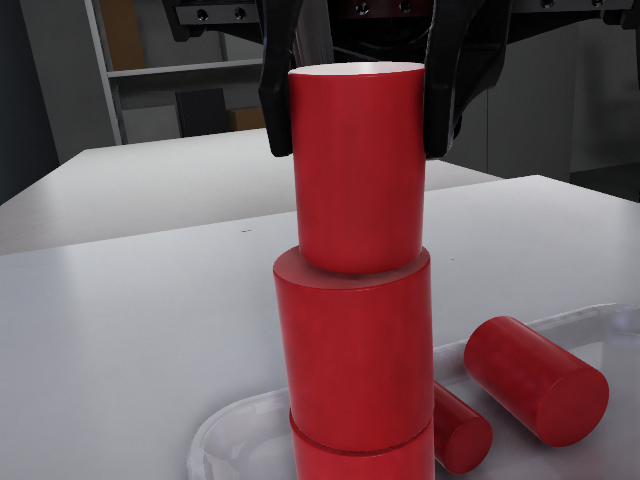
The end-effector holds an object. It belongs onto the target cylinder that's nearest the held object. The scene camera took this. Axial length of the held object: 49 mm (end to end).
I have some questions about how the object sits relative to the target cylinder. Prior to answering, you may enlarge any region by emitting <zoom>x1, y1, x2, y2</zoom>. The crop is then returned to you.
<zoom>210, 0, 550, 340</zoom>
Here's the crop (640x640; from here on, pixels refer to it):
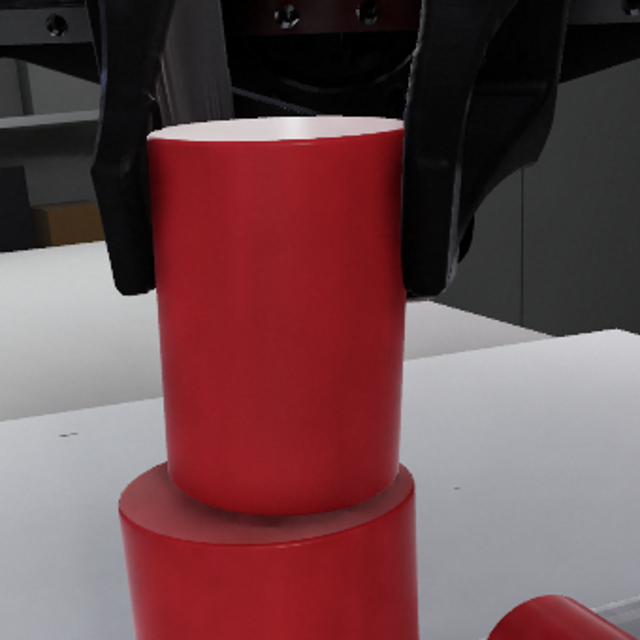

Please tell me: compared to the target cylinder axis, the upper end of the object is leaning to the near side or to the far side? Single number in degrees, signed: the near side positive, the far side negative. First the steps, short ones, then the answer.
If it were straight, the object would be seen about 71° from end-on
It's seen about 66° from end-on
Its upper end leans 71 - 66 = 5° to the near side, so its lower end points to the far side
So: 5

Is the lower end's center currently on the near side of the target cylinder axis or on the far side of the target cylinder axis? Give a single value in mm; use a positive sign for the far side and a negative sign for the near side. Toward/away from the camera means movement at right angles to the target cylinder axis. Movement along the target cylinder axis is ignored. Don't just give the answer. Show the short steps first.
Lower end at [282, 464], target cylinder at [264, 484]
Gap along the axis ≈ 2.5 mm
Pushed straight on, it lands at [283, 480]
Its miss has a component of 2.7 px to the far side
Scale that way ≈ 2.28 px/mm
Offset = 2.7 / 2.28 = 1.2 mm
So: 1.2
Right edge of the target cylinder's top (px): [414, 473]
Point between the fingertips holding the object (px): [273, 234]
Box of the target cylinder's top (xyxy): [119, 438, 415, 546]
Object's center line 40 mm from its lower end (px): [279, 196]
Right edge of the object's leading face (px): [397, 462]
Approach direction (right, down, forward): [0.09, 0.95, 0.31]
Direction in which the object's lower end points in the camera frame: [0.04, 0.92, 0.40]
